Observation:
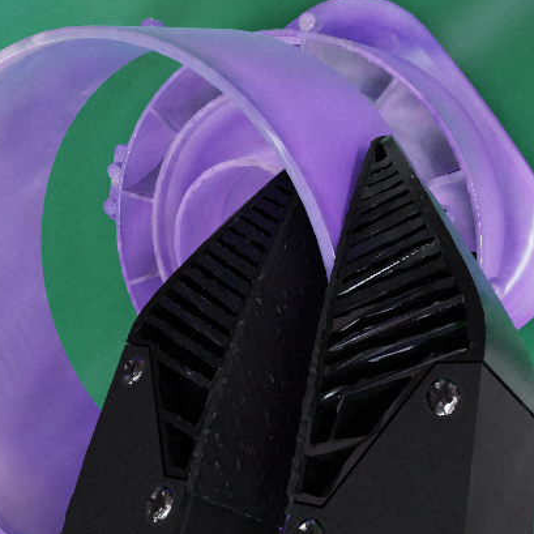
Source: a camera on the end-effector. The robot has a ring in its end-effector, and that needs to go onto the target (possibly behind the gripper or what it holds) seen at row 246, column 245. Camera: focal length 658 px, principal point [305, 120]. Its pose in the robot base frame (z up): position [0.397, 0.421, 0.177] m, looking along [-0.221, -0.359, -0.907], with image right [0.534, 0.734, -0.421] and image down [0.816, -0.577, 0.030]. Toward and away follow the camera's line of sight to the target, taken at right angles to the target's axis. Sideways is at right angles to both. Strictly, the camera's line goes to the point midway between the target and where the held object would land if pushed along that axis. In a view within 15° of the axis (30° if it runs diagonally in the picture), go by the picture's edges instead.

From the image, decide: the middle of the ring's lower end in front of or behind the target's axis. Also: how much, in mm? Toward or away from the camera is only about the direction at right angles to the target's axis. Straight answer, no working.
5.7 mm behind
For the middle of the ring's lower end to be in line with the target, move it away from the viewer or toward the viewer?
Toward
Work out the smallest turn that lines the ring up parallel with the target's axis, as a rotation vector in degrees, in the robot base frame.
[1, 0, 0]
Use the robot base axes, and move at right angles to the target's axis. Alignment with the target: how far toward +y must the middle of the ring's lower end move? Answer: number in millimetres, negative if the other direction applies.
5.6
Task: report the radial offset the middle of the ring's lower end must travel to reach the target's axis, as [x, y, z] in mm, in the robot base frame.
[1.1, 5.6, 0.0]
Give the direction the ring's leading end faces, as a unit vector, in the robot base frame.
[0.00, -0.02, -1.00]
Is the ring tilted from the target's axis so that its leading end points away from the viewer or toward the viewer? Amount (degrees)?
1° away
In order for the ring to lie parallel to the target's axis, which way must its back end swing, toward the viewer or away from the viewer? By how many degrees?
1° away
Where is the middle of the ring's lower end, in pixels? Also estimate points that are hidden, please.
[209, 261]
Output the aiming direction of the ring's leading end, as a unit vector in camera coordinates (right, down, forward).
[0.41, -0.02, 0.91]
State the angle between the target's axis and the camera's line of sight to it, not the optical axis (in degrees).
32
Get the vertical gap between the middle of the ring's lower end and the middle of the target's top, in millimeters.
10.6
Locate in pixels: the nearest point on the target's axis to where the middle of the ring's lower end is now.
[225, 254]
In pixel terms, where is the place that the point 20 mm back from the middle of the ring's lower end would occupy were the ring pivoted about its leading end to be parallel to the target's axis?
[164, 280]
